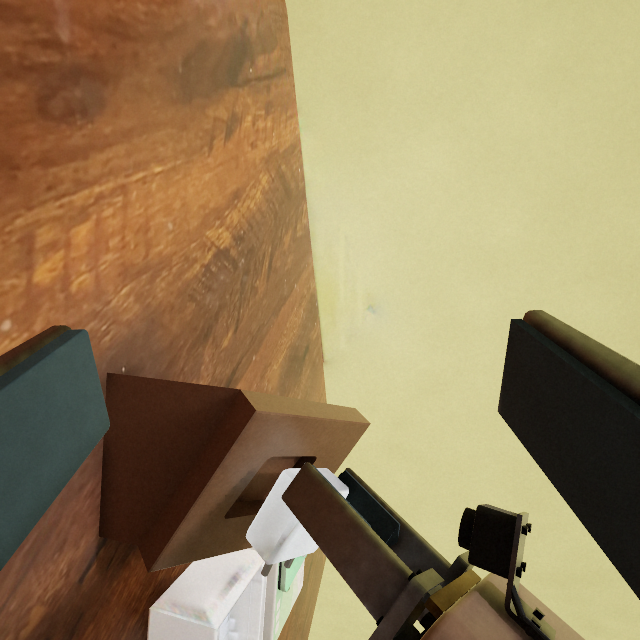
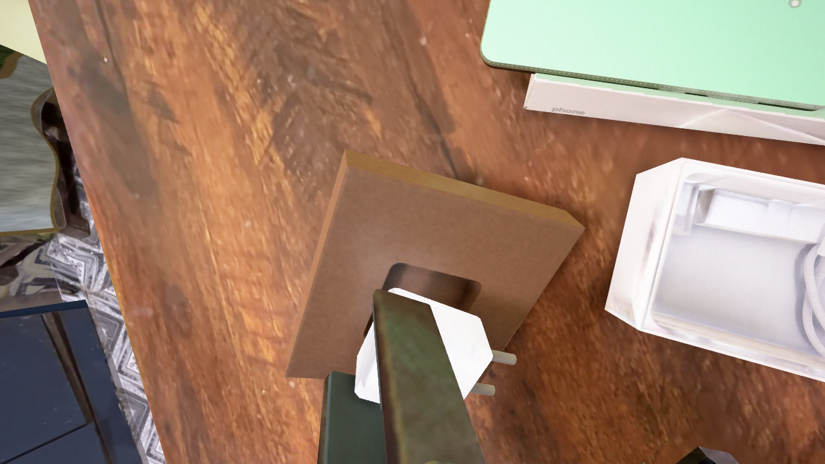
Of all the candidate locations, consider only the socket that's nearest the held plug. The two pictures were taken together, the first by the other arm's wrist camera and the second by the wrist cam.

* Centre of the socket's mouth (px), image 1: [273, 486]
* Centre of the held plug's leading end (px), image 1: [287, 499]
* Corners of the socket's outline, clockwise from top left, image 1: [265, 456], [318, 456], [279, 510], [222, 519]
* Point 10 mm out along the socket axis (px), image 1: [282, 499]
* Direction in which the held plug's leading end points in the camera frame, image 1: [-0.68, -0.38, 0.62]
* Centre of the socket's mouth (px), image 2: [422, 311]
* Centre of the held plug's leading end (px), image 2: [417, 337]
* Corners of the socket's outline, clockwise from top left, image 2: [392, 261], [487, 278], [445, 351], [359, 343]
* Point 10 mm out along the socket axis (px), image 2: [427, 327]
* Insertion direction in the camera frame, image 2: [-0.20, -0.53, 0.82]
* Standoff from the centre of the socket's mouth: 14.3 mm
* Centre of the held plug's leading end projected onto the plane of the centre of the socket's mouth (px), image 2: [411, 314]
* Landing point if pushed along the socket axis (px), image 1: [274, 480]
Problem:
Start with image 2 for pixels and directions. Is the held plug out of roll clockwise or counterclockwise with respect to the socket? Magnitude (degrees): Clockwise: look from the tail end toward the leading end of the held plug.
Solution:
Clockwise, 2°
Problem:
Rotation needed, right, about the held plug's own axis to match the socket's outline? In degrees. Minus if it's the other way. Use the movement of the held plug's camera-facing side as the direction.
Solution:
-2
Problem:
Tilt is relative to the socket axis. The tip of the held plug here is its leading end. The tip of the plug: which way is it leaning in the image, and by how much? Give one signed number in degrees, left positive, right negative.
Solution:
-7°
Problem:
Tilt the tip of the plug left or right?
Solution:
Left
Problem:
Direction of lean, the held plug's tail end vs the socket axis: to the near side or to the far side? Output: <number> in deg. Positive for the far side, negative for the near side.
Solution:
-6
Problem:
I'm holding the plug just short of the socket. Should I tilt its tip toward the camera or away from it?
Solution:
Toward the camera.
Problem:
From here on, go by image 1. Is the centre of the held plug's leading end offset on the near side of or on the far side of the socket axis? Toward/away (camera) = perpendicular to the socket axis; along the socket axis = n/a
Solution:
Near side
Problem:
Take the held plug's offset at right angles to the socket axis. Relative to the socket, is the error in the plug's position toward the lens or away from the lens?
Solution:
Toward the lens
